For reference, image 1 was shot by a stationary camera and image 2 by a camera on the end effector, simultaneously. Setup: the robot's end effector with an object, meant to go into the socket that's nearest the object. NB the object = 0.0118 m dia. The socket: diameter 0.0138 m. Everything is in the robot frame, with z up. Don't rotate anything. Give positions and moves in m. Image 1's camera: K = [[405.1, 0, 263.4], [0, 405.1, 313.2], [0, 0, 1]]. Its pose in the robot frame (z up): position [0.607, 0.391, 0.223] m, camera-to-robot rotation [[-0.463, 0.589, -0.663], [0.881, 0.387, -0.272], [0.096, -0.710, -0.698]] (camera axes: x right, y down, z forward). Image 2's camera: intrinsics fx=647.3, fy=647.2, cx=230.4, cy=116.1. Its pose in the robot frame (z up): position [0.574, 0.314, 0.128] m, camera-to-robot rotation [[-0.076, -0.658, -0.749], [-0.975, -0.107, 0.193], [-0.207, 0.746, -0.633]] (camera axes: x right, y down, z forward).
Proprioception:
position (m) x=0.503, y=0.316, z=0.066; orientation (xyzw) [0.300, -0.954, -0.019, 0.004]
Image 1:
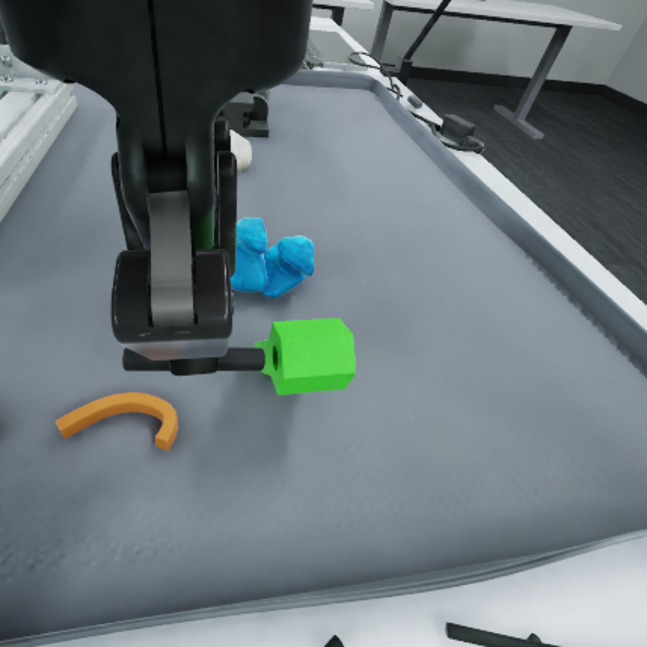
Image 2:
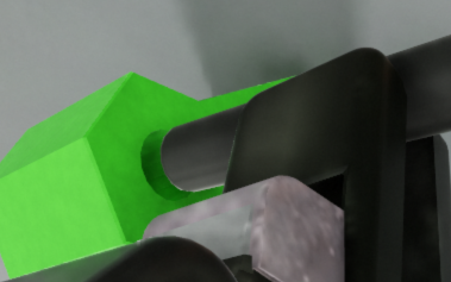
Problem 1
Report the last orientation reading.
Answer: [0.300, -0.954, -0.019, 0.004]
